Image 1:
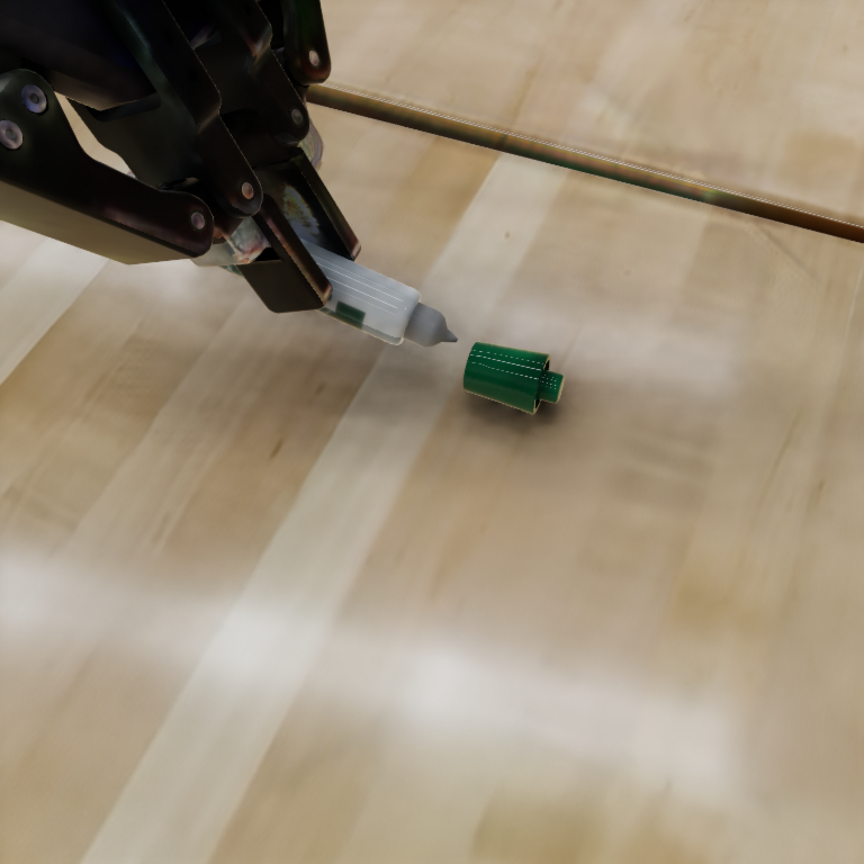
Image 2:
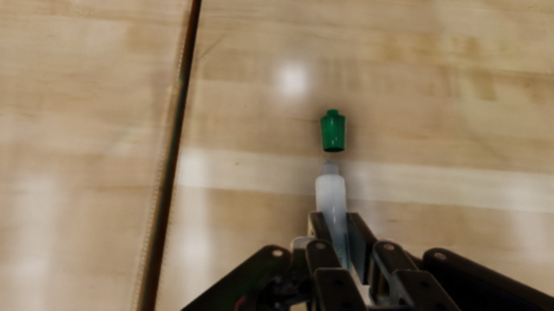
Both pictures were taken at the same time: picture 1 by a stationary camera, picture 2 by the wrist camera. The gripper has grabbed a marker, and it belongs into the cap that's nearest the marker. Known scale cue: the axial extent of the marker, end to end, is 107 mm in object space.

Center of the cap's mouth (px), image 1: (470, 365)
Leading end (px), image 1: (457, 340)
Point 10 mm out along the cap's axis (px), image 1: (439, 357)
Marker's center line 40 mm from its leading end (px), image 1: (333, 285)
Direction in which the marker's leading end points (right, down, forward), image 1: [0.91, 0.41, -0.01]
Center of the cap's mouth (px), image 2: (333, 149)
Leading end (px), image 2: (328, 157)
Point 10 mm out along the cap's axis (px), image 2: (334, 164)
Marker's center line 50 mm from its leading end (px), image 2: (333, 235)
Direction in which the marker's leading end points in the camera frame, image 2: [0.02, -0.89, 0.45]
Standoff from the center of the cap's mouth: 6 mm
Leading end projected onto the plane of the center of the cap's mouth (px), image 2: (327, 148)
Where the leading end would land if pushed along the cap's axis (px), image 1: (476, 345)
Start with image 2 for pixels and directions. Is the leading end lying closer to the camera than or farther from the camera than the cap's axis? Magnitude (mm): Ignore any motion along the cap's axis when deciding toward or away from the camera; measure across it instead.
Closer, 5 mm
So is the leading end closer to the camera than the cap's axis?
Yes
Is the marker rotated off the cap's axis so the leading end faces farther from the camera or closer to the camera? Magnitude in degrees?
Farther, 14 deg
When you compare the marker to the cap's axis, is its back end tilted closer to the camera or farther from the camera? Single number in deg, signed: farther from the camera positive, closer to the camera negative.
-14
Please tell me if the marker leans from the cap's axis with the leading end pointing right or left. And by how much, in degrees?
Left, 2 deg
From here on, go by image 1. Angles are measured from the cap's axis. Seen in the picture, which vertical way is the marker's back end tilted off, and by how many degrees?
Up, 9°
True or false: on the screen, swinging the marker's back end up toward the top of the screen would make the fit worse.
True
